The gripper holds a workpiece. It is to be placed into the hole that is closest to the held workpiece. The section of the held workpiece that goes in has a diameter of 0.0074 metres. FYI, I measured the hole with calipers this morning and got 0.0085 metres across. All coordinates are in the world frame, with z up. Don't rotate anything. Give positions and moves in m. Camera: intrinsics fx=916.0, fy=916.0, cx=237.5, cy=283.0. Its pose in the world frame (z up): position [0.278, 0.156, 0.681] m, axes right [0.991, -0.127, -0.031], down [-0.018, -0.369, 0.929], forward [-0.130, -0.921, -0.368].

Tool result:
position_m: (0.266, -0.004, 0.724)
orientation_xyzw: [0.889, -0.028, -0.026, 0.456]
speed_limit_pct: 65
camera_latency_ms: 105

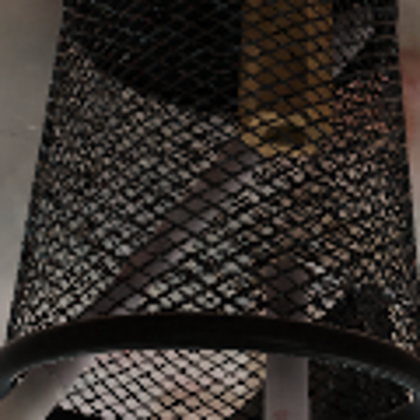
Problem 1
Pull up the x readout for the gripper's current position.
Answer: 0.266
